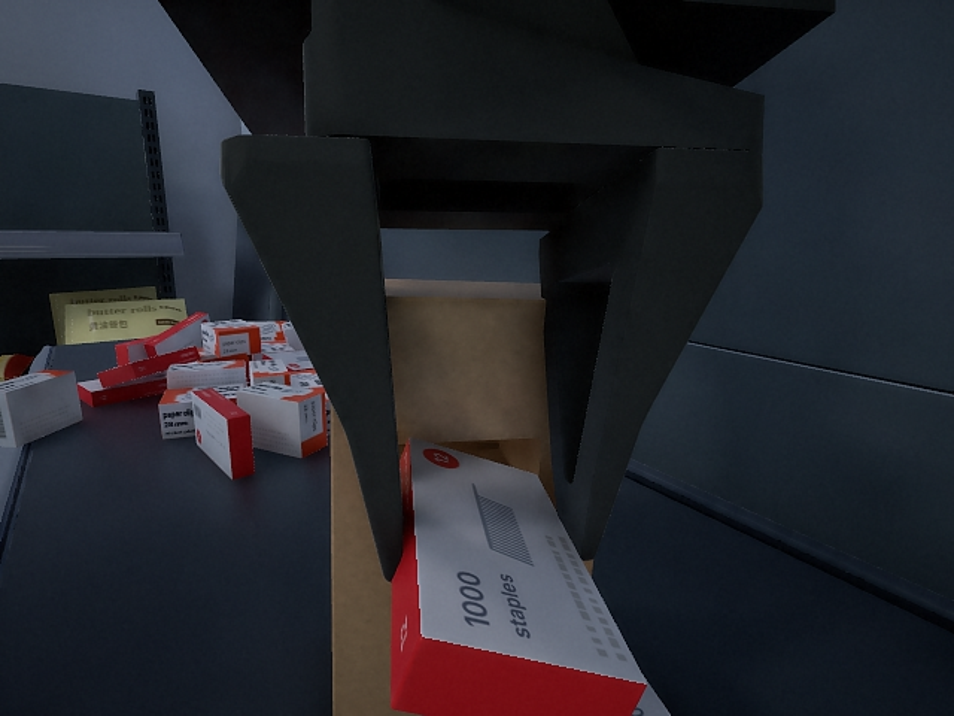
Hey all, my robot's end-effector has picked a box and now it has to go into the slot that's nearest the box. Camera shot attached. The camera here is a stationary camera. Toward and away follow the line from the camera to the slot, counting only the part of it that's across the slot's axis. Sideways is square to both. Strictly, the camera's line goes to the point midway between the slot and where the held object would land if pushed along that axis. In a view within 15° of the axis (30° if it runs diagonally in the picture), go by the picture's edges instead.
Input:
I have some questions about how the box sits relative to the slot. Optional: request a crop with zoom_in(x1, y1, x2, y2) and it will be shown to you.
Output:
zoom_in(340, 346, 710, 716)
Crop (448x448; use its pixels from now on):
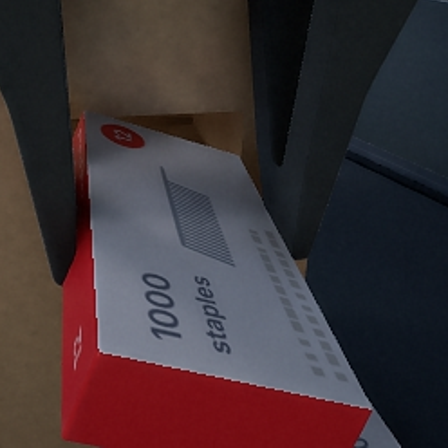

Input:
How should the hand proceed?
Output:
Swing the box's tail end 6 degrees right, pivoting on its leading end. Roll it 18 degrees counterclockwise, as seen from its tail end. Then guide it straight in.

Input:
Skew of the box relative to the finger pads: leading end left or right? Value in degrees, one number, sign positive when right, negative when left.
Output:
1

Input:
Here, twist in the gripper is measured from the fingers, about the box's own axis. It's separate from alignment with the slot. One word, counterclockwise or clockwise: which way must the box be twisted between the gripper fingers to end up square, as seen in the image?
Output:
counterclockwise

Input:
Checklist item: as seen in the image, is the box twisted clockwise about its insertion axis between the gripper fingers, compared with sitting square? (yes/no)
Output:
Yes

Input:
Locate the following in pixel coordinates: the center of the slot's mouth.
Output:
[151, 154]

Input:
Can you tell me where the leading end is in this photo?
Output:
[153, 158]

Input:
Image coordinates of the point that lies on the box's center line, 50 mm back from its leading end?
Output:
[196, 322]

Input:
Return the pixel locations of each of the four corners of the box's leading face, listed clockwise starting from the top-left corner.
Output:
[83, 108], [239, 155], [217, 204], [63, 162]

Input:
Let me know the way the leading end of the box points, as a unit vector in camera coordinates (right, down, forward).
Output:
[-0.14, -0.26, 0.95]

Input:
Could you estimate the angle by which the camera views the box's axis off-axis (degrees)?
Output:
28 degrees

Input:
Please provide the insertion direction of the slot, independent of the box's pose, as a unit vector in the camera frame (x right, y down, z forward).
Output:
[-0.25, -0.23, 0.94]

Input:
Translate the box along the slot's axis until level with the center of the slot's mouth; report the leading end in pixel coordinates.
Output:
[151, 154]
